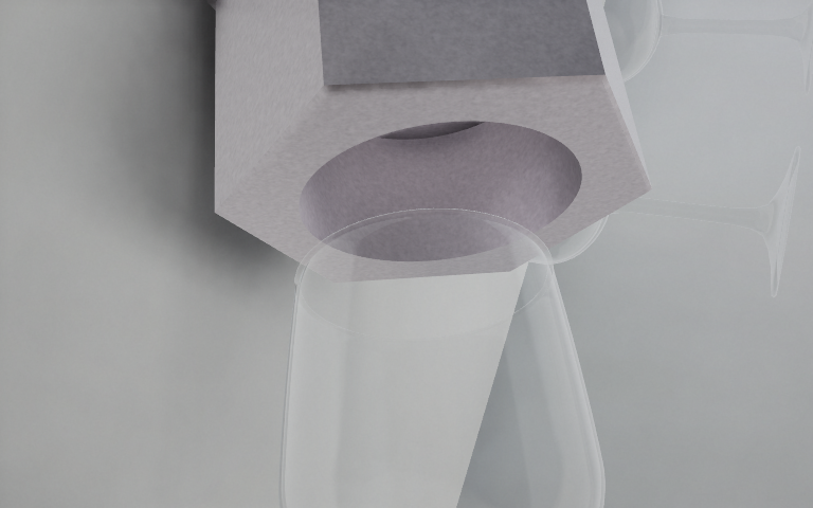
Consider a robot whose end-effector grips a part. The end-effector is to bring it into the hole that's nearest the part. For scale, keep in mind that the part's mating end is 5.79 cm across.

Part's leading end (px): (424, 282)
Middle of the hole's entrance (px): (440, 202)
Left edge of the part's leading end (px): (297, 294)
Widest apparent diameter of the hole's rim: 284 px
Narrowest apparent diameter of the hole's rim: 136 px
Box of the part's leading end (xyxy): [294, 206, 552, 339]
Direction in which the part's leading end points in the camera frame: [-0.05, -0.84, 0.54]
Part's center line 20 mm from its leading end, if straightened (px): (434, 373)
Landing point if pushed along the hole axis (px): (416, 221)

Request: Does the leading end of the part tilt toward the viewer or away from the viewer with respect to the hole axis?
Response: Away

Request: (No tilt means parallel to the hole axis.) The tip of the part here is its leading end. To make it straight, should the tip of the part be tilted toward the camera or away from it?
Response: The tip should be tilted 8.1° toward the camera.

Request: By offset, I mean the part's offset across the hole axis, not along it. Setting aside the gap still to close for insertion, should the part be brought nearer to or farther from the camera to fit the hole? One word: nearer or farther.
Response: nearer

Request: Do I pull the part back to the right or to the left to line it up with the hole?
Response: right

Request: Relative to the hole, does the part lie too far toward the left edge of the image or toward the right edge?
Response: It lies too far toward the left edge.

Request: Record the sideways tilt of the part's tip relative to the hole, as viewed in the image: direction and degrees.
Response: Right, 2.0°

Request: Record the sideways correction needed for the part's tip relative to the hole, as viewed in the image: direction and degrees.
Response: Left, 2.0°
